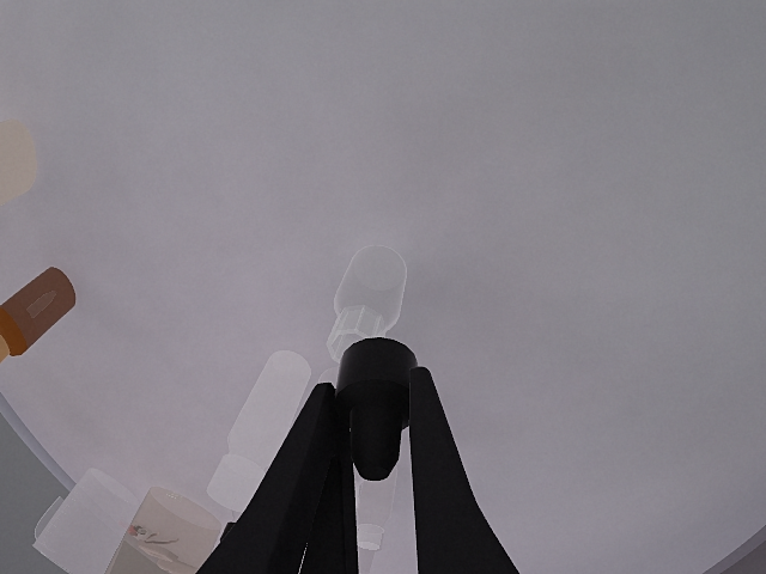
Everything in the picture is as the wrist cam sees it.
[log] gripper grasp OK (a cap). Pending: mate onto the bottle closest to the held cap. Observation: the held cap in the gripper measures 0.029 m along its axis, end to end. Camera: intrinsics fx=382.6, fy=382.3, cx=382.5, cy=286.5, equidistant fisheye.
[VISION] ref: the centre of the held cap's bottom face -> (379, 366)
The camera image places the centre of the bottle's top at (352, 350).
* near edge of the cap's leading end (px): (387, 337)
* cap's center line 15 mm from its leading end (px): (375, 416)
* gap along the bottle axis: 7 mm
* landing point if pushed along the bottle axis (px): (382, 349)
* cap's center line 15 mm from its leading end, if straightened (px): (368, 415)

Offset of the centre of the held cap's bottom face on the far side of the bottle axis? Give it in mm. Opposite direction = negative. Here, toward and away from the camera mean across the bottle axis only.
-3

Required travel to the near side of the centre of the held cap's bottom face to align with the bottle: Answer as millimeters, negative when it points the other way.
-3

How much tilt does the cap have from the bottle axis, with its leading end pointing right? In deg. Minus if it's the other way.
-6

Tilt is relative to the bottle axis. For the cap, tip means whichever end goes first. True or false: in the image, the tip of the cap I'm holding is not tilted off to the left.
False
